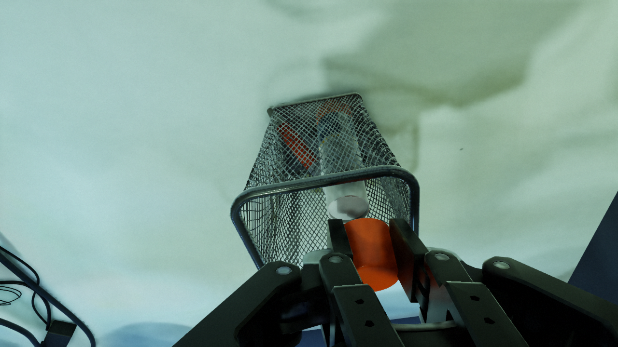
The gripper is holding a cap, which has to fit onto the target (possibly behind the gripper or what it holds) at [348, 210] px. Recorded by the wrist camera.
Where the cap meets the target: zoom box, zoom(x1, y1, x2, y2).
zoom(310, 180, 460, 330)
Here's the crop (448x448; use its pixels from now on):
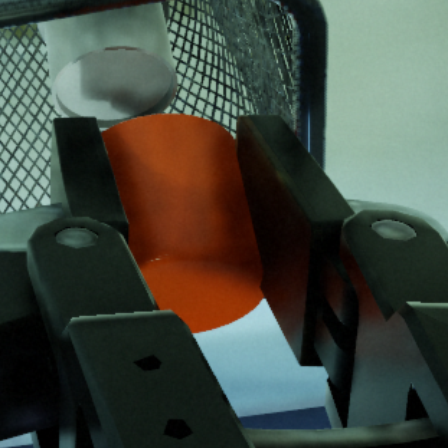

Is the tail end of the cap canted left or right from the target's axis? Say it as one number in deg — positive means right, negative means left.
-1

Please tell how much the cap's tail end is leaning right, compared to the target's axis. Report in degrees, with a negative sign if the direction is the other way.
-1

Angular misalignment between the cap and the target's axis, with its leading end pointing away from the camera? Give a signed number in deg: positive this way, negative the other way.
-4

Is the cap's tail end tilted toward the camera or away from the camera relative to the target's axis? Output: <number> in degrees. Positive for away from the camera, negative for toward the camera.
4

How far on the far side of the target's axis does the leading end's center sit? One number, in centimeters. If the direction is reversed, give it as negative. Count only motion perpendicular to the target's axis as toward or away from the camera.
-0.32

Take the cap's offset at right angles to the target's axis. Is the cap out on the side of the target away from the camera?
No
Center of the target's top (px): [114, 90]
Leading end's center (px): [157, 160]
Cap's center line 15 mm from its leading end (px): [170, 239]
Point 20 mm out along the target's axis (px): [128, 177]
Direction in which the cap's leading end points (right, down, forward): [-0.04, -0.72, 0.70]
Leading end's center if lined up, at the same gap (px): [128, 176]
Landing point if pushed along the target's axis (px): [140, 74]
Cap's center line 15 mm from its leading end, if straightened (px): [171, 236]
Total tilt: 4°
